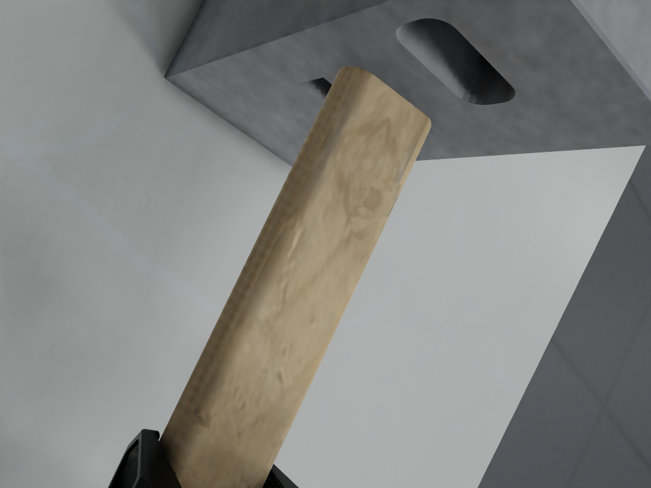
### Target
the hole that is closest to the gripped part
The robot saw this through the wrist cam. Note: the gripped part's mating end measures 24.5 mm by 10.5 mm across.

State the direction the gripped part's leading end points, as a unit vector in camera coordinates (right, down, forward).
[0.43, -0.90, 0.09]
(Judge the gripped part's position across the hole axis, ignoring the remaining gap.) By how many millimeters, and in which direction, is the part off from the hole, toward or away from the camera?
4 mm away from the camera
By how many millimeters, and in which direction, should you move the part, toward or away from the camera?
4 mm toward the camera
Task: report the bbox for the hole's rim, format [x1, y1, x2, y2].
[385, 12, 524, 107]
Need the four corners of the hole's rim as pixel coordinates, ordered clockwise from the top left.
[385, 29], [440, 12], [524, 99], [469, 107]
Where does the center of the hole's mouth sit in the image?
[456, 64]
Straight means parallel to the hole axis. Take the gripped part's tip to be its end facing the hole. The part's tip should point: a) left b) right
a
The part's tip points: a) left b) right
b
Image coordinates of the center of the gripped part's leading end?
[388, 94]
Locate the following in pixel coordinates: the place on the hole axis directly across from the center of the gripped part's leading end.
[439, 106]
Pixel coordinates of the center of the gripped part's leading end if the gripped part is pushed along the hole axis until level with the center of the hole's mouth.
[405, 54]
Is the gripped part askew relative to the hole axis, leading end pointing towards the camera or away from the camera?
towards
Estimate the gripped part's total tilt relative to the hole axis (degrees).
8.5
